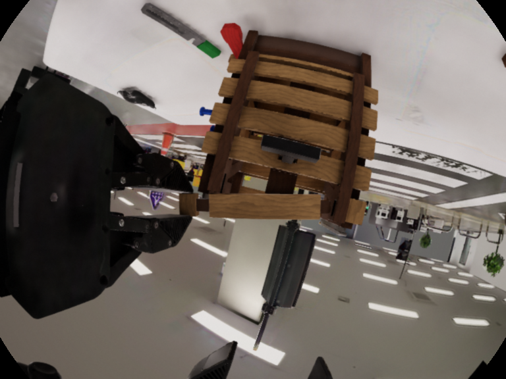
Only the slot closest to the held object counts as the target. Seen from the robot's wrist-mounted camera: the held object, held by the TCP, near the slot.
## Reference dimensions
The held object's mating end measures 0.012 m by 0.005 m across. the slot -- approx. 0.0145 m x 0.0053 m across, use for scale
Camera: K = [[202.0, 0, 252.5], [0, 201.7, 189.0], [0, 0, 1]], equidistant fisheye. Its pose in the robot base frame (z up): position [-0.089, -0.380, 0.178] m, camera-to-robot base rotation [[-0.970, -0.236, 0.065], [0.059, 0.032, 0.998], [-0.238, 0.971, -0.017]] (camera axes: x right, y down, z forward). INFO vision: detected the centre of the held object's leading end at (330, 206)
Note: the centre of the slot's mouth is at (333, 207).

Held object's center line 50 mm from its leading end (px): (276, 206)
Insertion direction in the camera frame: [0.96, 0.24, -0.13]
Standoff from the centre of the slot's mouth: 3.6 mm
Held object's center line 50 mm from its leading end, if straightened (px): (277, 193)
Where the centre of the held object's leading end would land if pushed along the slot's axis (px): (333, 207)

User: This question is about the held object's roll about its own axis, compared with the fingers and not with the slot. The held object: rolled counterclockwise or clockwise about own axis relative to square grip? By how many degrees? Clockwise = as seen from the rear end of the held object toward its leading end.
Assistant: Can't tell exactly from this view: somewhere between 14 degrees clockwise and 22 degrees counterclockwise. A closer look or another angle would help.

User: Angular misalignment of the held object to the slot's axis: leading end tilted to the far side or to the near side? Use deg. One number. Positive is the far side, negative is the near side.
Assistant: 1

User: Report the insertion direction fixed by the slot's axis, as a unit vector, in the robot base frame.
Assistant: [-1.00, -0.06, 0.00]

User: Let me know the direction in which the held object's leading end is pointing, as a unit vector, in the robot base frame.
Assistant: [-0.97, -0.05, -0.23]

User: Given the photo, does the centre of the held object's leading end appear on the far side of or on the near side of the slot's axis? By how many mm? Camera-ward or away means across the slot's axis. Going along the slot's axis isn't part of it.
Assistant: Can't tell exactly from this view: probably between 3.0 mm to the near side and 12.0 mm to the far side. I'd look again from closer, or from another side.

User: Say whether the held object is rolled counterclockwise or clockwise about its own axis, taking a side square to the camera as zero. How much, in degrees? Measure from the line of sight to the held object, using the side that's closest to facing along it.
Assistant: Unclear from this view: probably between 33 degrees clockwise and 3 degrees counterclockwise. I'd look again from closer, or from another side.

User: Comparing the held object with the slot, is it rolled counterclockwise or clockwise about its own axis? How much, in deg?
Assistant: Unclear from this view: somewhere between 37 degrees clockwise and 1 degree clockwise. I'd look again from closer, or from another side.

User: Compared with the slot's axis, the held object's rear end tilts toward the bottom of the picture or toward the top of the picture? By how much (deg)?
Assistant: Down, 13 degrees

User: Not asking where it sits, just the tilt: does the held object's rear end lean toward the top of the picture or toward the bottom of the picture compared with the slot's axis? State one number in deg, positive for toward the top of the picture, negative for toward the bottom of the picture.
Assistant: -13
